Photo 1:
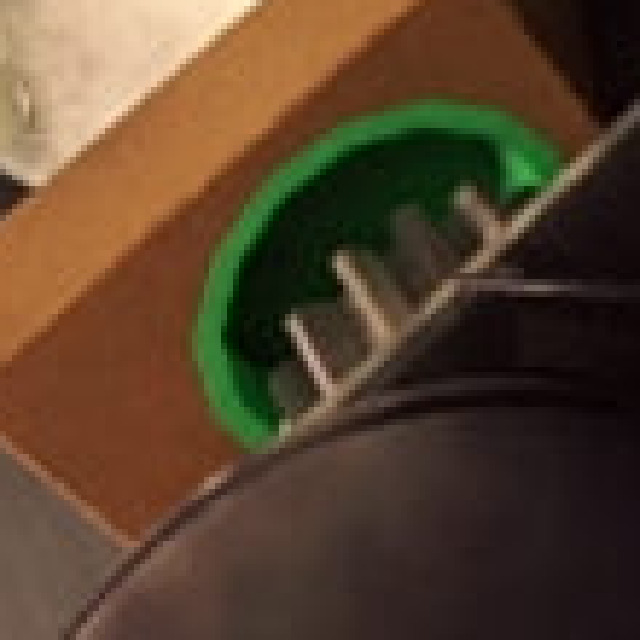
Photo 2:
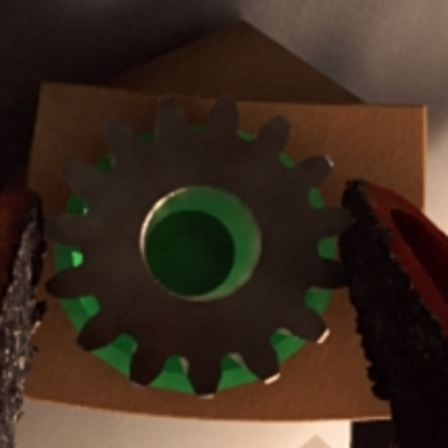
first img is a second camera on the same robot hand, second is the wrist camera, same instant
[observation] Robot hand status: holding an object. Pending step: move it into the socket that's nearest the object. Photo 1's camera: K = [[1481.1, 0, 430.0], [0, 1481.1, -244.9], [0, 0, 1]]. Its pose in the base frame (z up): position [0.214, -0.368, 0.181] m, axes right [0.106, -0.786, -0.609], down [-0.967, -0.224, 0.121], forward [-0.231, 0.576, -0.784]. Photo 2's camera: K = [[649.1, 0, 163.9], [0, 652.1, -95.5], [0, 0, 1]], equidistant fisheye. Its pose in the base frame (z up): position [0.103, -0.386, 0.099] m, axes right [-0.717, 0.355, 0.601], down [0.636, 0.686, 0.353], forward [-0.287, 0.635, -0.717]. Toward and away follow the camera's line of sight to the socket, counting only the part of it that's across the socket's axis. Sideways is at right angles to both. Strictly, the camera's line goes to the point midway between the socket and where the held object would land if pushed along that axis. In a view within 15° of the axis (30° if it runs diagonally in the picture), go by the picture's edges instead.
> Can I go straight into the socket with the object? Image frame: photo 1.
Not yet. Swing the object's tail end 8° towards the camera, pivoting on its leading end. Move the object 0.001 m left and 0.002 m towards the camera. Then guide it straight in.
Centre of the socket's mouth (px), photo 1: (398, 293)
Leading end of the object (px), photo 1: (437, 329)
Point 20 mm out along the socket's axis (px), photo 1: (469, 397)
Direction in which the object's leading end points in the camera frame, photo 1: [-0.44, -0.38, 0.81]
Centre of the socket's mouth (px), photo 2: (195, 261)
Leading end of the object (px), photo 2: (189, 253)
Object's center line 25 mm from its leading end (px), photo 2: (201, 243)
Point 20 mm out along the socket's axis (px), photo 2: (197, 272)
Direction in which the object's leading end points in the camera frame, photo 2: [-0.02, 0.55, 0.83]
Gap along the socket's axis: 0.007 m
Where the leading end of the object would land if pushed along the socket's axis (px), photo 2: (189, 250)
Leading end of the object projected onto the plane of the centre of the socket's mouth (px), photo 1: (414, 294)
